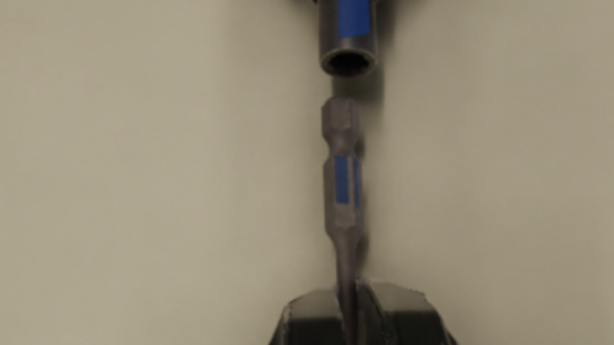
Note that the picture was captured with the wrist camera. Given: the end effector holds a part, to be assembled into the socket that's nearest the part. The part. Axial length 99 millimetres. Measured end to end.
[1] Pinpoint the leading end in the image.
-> (339,102)
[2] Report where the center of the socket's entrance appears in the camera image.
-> (348,64)
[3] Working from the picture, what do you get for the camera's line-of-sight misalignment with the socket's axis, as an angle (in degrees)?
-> 59.9°
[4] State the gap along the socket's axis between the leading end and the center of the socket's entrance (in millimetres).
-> 3.0 mm
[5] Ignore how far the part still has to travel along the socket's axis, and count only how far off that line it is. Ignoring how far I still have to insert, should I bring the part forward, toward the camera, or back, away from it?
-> I should bring it forward.
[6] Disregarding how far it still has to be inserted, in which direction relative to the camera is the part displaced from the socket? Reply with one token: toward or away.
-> away
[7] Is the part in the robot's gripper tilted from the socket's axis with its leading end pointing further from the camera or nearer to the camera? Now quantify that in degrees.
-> further, 2.4°
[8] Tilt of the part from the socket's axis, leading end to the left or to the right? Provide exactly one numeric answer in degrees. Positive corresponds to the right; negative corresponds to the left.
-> -0.3
